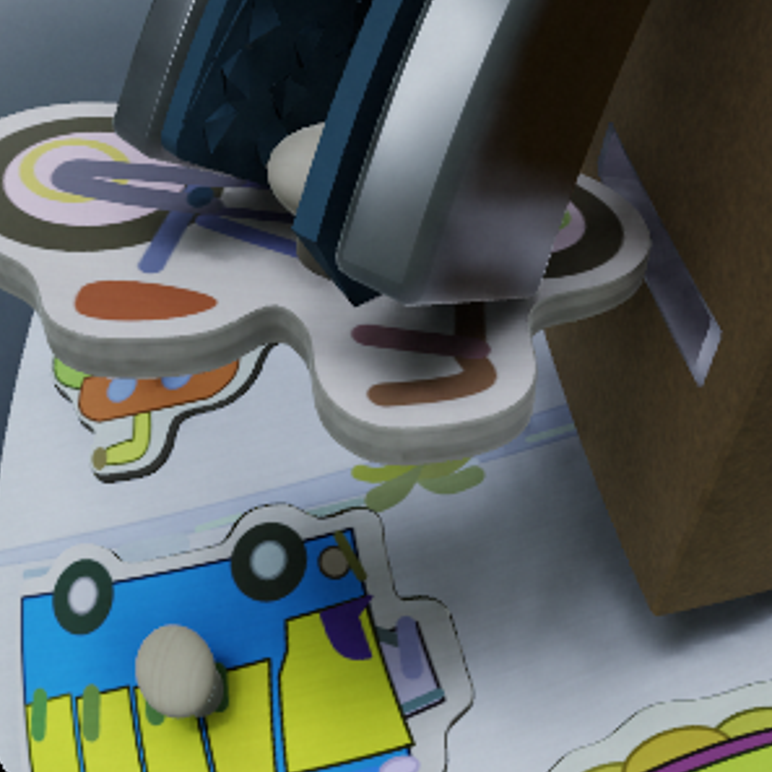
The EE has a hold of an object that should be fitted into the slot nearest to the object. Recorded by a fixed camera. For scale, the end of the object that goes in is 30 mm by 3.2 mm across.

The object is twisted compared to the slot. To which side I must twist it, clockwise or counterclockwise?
Clockwise

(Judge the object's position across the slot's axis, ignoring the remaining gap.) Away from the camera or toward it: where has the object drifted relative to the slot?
Toward it

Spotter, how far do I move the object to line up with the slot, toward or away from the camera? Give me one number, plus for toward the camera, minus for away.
-1.7 mm

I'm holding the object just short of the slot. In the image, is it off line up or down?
up

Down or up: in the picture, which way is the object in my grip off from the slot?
up
